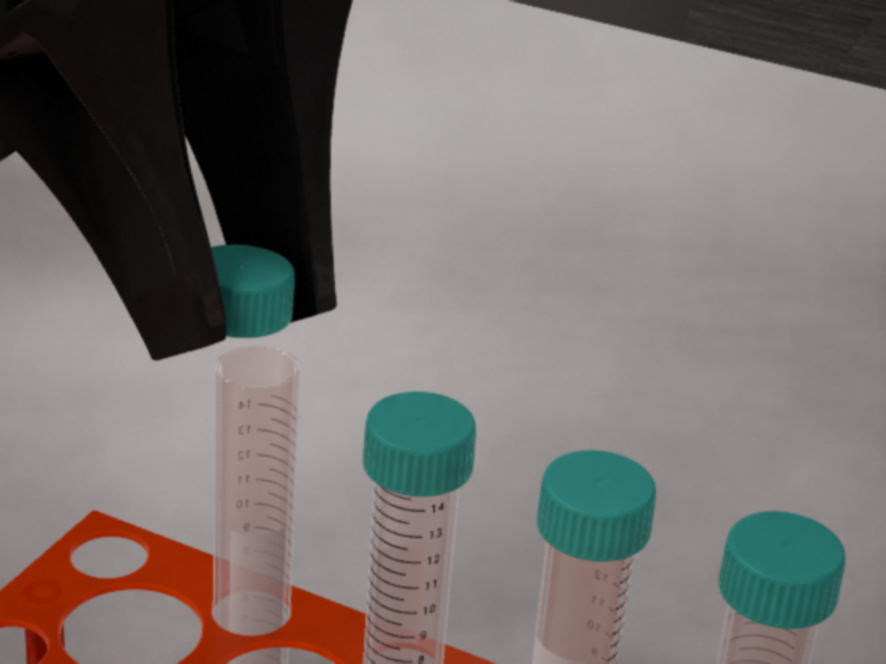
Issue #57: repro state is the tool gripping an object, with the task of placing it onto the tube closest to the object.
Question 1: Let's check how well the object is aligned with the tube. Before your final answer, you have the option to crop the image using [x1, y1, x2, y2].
[140, 210, 340, 410]
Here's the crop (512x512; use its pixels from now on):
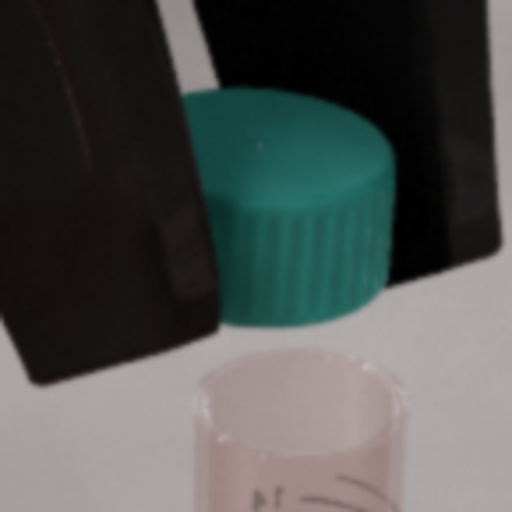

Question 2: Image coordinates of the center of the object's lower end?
[249, 265]

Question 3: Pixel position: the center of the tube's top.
[301, 402]

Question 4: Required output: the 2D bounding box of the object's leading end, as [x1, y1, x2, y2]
[111, 204, 387, 330]

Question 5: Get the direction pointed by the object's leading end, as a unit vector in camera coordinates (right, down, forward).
[-0.12, 0.89, 0.45]

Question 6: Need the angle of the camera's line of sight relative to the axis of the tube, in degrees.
57.6 degrees

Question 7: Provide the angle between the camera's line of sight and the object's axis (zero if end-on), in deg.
63.4 degrees

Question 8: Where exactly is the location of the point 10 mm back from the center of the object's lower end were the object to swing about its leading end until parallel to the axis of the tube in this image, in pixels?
[251, 153]

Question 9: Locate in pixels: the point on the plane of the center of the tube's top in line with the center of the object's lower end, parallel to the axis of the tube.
[248, 349]

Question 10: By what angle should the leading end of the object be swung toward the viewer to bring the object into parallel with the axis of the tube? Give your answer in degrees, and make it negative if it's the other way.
-4.1

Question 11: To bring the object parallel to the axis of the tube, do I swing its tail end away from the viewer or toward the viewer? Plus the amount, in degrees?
toward, 4.1 degrees

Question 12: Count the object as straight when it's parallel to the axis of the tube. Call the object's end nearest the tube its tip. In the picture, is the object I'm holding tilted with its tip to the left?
Yes

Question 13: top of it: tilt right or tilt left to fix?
left

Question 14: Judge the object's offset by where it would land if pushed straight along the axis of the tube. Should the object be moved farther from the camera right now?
No
